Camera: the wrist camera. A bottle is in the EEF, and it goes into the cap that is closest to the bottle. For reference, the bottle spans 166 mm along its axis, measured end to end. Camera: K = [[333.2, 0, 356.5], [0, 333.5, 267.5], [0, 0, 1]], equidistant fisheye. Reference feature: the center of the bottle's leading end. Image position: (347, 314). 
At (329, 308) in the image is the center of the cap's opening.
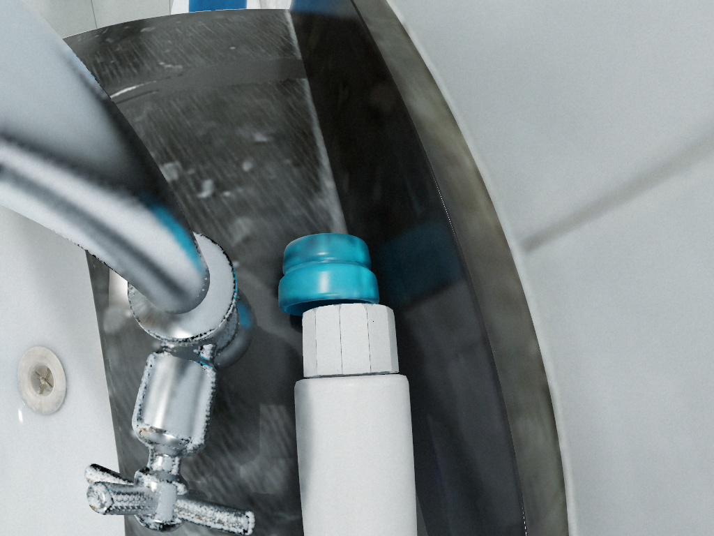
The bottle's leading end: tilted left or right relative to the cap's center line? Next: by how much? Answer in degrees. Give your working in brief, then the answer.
Leading end at (347, 314)
50 mm back along its center line: (355, 451)
If it were straight, that would be at (358, 450)
The difference has a component of 3.5 px left
At about 2.85 px/mm, that's 3.5 / 2.85 = 1.2 mm
Its rear end leans asin(1.2 / 50) = 1° that way, so its leading end points right
Answer: 1 degree right

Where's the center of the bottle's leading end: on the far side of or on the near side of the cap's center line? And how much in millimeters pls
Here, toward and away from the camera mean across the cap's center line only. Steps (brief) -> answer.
Leading end at (347, 314), cap at (329, 308)
Gap along the axis ≈ 4.0 mm
Pushed straight in, it lands at (346, 303)
Its miss has a component of 3.7 px to the near side
Scale that way ≈ 0.51 px/mm
Offset = 3.7 / 0.51 = 7.3 mm
Answer: 7.3 mm to the near side

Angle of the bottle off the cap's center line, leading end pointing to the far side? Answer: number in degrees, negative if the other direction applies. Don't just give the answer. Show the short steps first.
Leading end at (347, 314)
50 mm back along its center line: (355, 451)
If it were straight, that would be at (358, 450)
The difference has a component of 1.6 px to the near side
At about 0.66 px/mm, that's 1.6 / 0.66 = 2.4 mm
Its rear end leans asin(2.4 / 50) = 3° that way, so its leading end points to the far side
Answer: 3
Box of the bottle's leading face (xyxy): [302, 302, 393, 323]
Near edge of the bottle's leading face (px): (348, 303)
